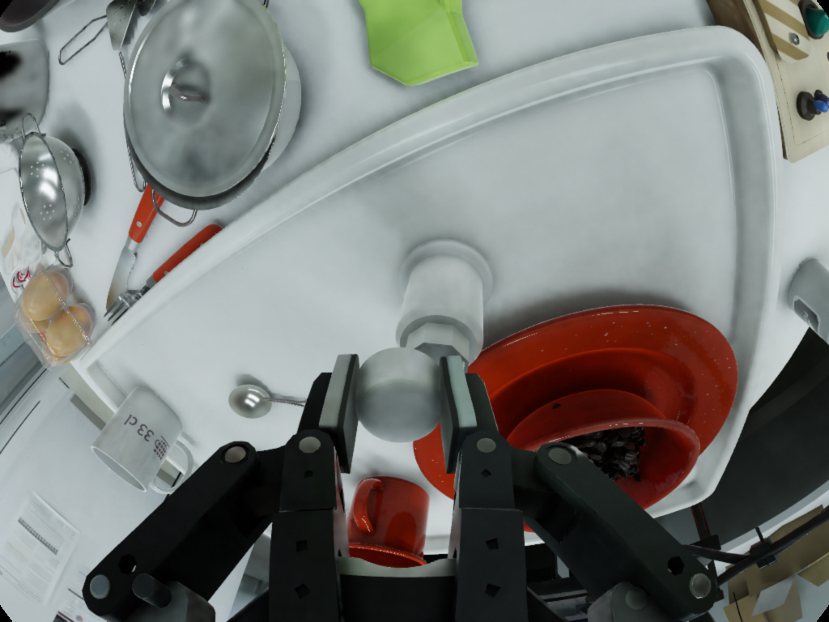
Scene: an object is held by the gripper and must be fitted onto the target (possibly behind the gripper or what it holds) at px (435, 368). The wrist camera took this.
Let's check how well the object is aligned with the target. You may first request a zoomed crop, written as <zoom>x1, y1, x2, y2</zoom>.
<zoom>280, 280, 480, 480</zoom>
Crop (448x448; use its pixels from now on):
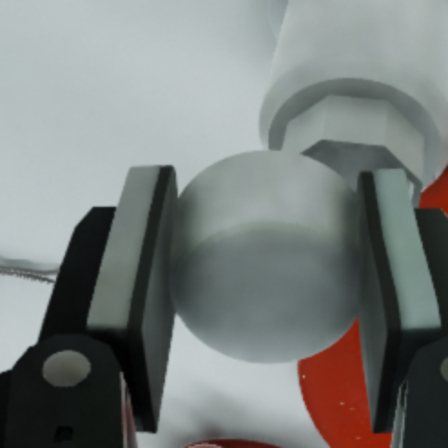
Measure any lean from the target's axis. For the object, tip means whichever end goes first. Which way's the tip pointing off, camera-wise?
Away from the camera.
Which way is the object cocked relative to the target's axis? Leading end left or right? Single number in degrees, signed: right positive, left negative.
-8
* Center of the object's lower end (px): (268, 237)
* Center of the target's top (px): (347, 197)
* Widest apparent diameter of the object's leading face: 197 px
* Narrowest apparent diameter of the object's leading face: 163 px
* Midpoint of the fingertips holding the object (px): (268, 209)
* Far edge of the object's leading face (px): (260, 313)
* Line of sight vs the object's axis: 34 deg
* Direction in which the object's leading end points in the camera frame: [-0.03, -0.36, 0.93]
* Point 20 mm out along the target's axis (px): (336, 286)
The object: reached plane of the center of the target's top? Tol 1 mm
No
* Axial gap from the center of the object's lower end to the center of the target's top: 11 mm
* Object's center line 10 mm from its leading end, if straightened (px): (257, 284)
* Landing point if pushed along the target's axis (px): (279, 191)
